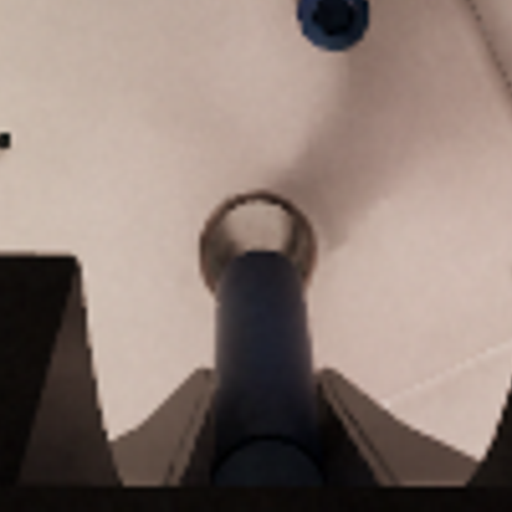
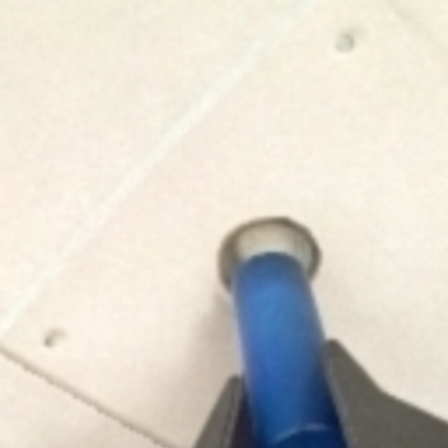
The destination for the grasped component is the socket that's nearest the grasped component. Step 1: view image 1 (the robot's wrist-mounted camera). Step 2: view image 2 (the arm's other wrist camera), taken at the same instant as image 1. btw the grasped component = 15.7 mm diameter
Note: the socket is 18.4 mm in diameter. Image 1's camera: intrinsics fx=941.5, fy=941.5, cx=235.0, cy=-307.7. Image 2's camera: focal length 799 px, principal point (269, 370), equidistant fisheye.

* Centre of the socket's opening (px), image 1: (258, 254)
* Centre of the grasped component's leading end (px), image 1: (260, 294)
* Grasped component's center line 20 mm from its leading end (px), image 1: (263, 362)
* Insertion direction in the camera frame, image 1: [0.00, 0.11, 0.99]
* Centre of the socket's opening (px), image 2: (267, 261)
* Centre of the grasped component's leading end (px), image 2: (269, 283)
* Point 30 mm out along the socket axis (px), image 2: (287, 351)
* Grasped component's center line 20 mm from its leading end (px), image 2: (283, 345)
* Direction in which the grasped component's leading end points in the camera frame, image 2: [-0.12, -0.64, 0.76]
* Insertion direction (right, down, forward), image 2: [-0.12, -0.65, 0.75]
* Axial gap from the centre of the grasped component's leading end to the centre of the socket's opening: 10.6 mm
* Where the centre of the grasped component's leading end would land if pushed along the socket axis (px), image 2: (263, 255)
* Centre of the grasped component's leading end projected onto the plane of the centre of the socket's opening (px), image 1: (259, 264)
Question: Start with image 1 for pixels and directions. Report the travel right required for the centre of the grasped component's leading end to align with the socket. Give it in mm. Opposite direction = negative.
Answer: -0.1
